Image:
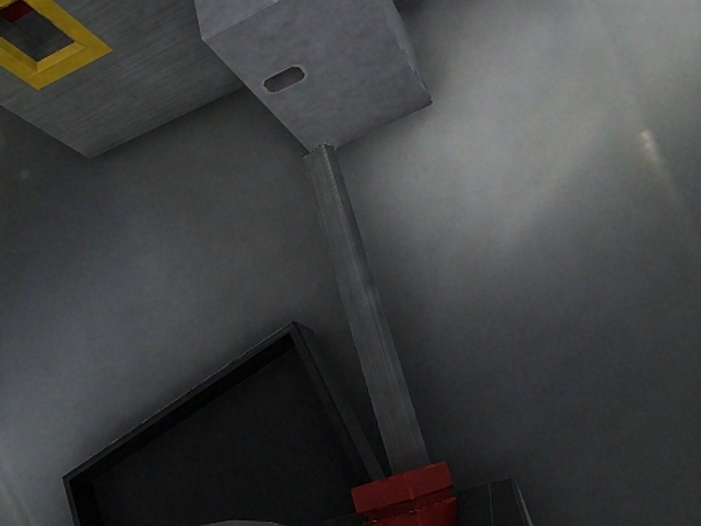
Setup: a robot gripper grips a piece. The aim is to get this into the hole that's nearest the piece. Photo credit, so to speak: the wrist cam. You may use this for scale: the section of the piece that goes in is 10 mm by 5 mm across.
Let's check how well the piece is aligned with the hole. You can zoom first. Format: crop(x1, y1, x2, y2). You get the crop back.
crop(150, 10, 450, 310)
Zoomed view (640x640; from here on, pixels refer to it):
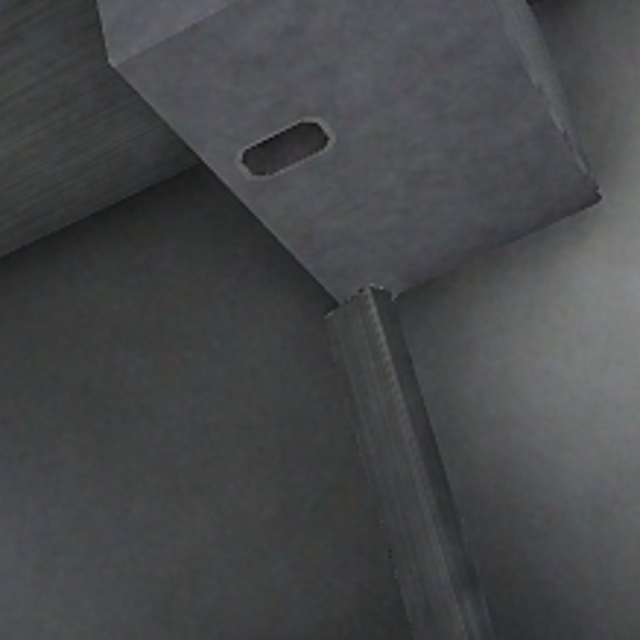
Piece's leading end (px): x=354, y=301
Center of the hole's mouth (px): x=285, y=149
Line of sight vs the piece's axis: 63 deg
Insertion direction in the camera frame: [-0.23, -0.88, 0.42]
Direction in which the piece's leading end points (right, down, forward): [-0.27, -0.91, 0.30]

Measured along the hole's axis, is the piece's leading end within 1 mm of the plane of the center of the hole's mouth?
No
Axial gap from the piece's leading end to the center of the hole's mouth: 23.9 mm
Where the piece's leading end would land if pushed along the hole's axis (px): x=316, y=155
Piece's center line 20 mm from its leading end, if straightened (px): x=390, y=435

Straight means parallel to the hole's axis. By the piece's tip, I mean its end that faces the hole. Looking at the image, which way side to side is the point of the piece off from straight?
Left

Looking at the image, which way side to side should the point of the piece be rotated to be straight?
Right

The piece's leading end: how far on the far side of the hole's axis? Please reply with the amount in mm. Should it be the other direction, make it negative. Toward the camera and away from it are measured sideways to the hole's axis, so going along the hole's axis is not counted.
+2.7

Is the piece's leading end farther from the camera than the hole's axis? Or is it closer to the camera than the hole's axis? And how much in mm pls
2.7 mm farther

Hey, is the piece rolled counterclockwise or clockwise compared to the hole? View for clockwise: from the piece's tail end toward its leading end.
Counterclockwise

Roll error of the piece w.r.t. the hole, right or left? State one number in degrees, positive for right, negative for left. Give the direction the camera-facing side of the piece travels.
-25

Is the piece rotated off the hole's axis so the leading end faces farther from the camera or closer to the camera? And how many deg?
7 deg closer

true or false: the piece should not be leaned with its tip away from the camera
false
